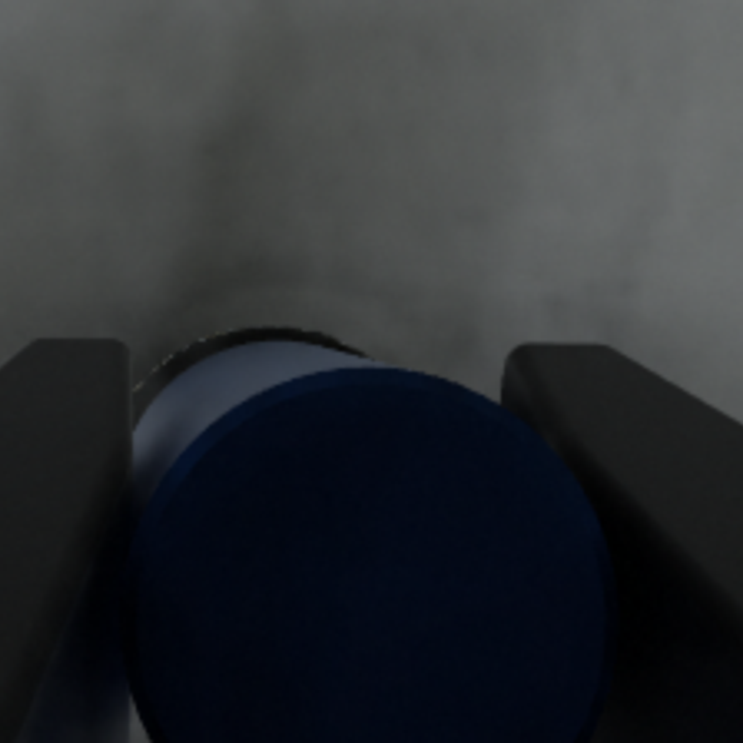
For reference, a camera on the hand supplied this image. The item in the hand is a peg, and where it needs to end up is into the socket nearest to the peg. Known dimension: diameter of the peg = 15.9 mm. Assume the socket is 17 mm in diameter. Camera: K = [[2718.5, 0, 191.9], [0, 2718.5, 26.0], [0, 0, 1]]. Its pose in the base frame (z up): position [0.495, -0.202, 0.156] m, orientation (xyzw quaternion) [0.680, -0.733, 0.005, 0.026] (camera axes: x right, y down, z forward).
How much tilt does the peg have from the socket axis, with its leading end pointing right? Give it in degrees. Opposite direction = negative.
+1
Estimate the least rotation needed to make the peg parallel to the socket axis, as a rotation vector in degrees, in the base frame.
[0, -7, 0]
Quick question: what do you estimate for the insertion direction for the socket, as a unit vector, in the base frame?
[0.00, 0.00, -1.00]
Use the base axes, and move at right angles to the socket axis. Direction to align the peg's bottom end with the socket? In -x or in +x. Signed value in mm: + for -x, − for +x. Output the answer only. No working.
0
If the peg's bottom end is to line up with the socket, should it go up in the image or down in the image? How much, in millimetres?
0 mm
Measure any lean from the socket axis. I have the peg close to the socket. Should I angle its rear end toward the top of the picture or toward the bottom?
Bottom
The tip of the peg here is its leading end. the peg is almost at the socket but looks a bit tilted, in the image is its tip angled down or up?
its tip is angled down.
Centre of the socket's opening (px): [269, 498]
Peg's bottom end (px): [277, 501]
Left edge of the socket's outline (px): [96, 499]
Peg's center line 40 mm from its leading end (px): [346, 589]
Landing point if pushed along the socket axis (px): [274, 493]
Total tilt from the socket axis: 7°
